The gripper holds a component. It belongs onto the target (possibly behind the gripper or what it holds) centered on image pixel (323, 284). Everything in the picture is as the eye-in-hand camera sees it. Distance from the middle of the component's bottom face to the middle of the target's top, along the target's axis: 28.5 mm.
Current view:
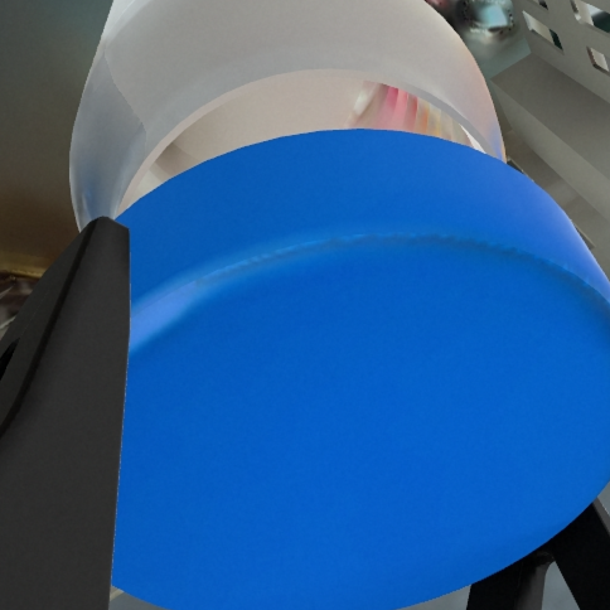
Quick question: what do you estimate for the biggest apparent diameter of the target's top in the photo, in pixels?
418
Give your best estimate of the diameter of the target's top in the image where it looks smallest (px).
368
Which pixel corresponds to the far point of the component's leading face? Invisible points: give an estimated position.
(379, 520)
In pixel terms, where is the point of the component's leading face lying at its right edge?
(596, 309)
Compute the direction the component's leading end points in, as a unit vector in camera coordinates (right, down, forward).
[-0.17, -0.71, 0.68]
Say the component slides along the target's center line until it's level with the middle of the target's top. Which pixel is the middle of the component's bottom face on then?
(306, 285)
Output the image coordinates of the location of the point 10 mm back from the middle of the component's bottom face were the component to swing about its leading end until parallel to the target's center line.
(344, 422)
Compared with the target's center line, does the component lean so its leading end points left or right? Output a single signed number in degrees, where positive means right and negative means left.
3
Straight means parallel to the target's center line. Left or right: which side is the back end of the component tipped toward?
Left
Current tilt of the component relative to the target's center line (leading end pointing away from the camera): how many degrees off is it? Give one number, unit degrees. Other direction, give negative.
-10
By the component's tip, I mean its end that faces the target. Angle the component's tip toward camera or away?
away
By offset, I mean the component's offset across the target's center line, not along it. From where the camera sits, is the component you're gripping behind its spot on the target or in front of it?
In front
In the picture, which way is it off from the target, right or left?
left
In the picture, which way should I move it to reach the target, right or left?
right
